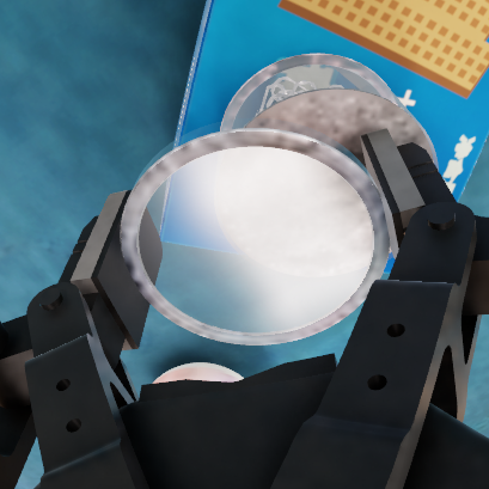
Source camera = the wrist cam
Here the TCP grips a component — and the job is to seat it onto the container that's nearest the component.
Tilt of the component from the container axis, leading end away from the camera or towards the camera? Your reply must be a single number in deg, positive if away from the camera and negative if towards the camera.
1.3

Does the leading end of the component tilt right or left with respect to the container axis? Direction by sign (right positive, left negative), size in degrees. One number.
3.1

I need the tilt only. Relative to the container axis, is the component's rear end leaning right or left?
left

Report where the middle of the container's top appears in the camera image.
[328, 192]

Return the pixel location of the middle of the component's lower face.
[255, 236]

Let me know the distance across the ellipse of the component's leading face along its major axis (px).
259 px

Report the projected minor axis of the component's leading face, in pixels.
209 px

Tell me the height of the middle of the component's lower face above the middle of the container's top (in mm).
15 mm

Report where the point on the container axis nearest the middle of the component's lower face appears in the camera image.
[339, 227]

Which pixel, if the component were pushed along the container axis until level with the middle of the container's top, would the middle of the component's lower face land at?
[251, 200]

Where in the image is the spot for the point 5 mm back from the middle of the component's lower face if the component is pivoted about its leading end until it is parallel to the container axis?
[256, 250]

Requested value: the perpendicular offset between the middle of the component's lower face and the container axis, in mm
20 mm
